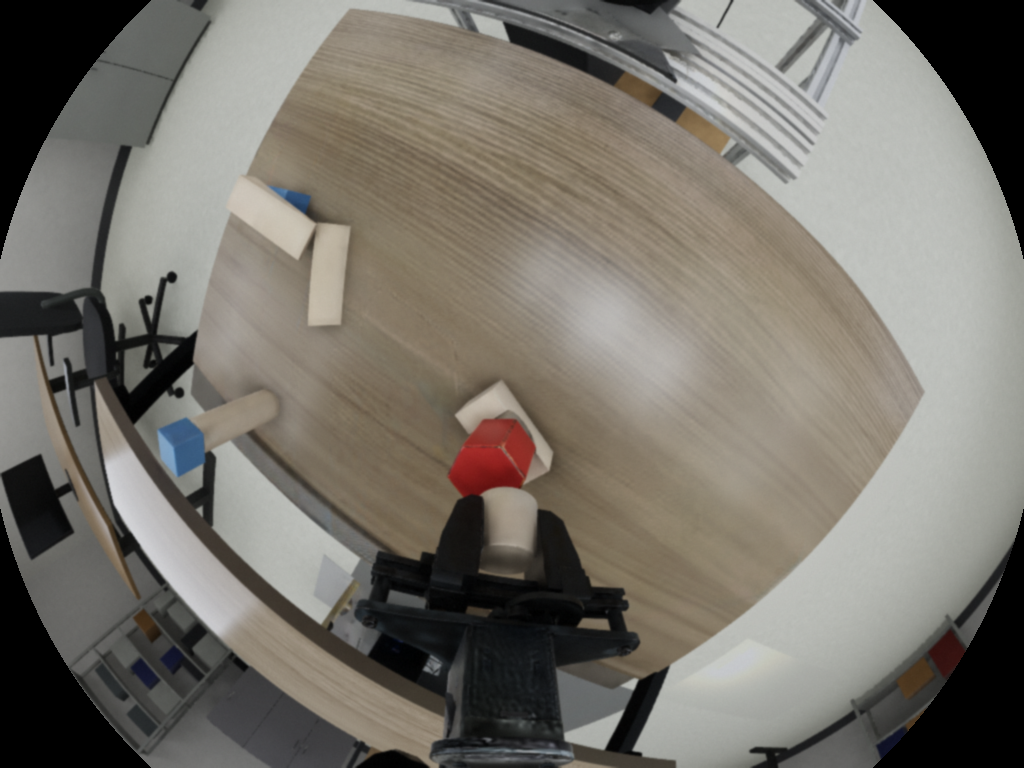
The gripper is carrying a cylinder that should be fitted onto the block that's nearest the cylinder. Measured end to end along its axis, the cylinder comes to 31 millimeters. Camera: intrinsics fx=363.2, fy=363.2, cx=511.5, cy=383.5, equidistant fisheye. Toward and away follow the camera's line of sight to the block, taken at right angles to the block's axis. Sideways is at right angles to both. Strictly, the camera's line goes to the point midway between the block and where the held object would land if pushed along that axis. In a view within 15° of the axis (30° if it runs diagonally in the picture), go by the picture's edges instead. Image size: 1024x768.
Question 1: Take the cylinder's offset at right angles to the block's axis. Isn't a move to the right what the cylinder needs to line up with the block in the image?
No
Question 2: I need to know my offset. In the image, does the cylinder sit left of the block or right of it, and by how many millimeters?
Right of it, 15.4 mm
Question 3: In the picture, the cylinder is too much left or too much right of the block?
Too much right
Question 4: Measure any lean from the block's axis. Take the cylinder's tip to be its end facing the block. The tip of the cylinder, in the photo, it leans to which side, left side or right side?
left
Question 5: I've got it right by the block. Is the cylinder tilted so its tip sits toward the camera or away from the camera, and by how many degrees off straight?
Tip toward the camera, 16.2°
